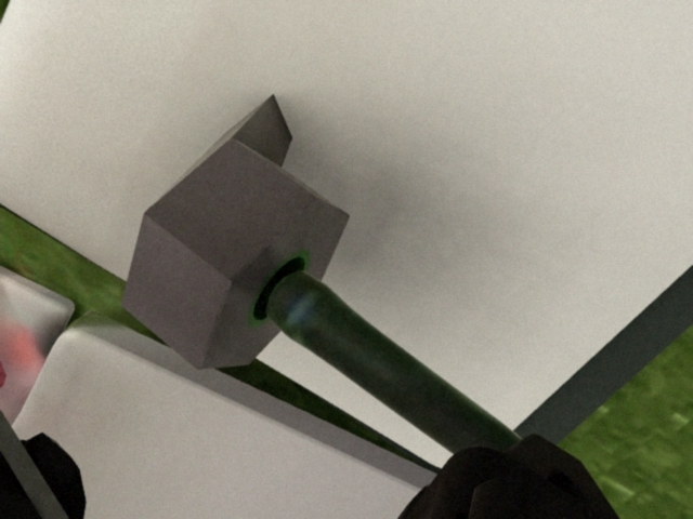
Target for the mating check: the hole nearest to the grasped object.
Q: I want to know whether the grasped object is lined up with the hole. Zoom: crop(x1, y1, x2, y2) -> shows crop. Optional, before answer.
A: crop(150, 170, 470, 490)
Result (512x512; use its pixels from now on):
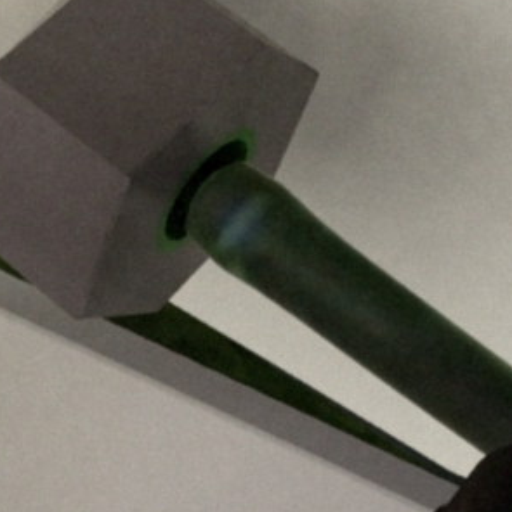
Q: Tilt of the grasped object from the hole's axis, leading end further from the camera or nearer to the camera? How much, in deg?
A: nearer, 1°
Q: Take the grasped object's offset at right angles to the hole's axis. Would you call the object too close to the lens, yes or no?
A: Yes
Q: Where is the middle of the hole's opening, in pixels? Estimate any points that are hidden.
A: x=207, y=190
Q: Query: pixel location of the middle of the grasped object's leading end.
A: x=206, y=191
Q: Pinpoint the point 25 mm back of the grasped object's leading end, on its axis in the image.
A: x=323, y=279
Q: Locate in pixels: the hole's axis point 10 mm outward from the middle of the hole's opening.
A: x=250, y=223
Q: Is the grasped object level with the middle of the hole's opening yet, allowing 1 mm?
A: no
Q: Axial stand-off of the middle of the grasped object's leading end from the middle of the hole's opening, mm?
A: 2.8 mm
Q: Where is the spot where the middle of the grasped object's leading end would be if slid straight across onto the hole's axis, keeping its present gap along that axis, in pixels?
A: x=219, y=199
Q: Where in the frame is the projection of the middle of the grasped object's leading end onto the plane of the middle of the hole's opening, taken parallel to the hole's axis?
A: x=194, y=182
